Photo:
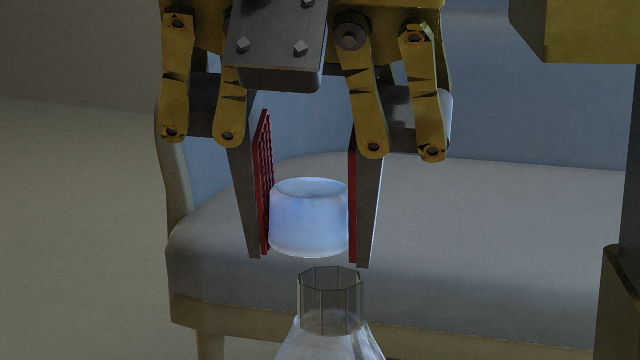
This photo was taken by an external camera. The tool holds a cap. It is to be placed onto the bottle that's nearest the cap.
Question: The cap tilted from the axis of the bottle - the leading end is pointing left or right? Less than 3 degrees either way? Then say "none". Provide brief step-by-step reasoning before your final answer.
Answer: Leading end at [309, 243]
20 mm back along its center line: [310, 194]
If it were straight, that would be at [310, 194]
The difference has a component of 0.8 px right
At about 2.65 px/mm, that's 0.8 / 2.65 = 0.3 mm
Its top leans asin(0.3 / 20) = 1° that way, so its leading end points left
Final answer: none
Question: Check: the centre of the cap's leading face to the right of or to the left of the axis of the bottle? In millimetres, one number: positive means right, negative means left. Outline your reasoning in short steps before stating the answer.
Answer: Leading end at [309, 243], bottle at [330, 277]
Gap along the axis ≈ 14.4 mm
Pushed straight on, it lands at [309, 278]
Its miss has a component of 20.2 px left
Scale that way ≈ 2.58 px/mm
Offset = 20.2 / 2.58 = 7.8 mm
Final answer: -7.8
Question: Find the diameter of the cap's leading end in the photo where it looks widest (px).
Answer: 83
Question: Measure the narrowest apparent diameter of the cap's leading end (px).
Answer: 30
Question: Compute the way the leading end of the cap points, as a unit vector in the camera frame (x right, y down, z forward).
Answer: [-0.02, 0.95, 0.30]
